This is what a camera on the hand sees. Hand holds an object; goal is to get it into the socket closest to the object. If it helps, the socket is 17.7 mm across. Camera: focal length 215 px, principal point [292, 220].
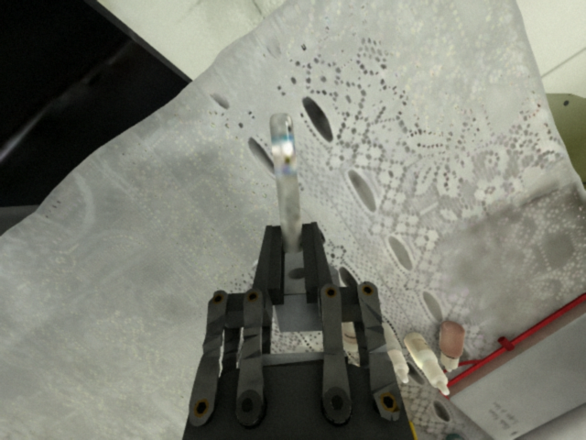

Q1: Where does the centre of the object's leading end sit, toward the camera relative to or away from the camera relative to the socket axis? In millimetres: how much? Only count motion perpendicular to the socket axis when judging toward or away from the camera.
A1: Away, 1 mm

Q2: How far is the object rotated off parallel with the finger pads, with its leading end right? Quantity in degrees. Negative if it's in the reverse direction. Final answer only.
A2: -0.1

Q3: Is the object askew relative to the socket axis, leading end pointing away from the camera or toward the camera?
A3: Away

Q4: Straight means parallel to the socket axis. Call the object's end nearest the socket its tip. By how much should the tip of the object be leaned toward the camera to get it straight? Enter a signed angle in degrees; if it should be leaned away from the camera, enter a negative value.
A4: 4.0°

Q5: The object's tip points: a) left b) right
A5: a

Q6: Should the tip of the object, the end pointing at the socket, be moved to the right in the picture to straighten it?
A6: Yes

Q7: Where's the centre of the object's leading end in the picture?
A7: [293, 248]

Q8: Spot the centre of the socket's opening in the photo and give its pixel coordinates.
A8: [298, 273]

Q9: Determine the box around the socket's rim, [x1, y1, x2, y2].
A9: [287, 267, 309, 279]

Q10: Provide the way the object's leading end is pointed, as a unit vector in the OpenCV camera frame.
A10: [0.09, 0.94, 0.33]

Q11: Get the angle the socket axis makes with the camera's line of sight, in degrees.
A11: 60.5°

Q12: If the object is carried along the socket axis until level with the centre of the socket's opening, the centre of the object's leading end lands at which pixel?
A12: [298, 272]
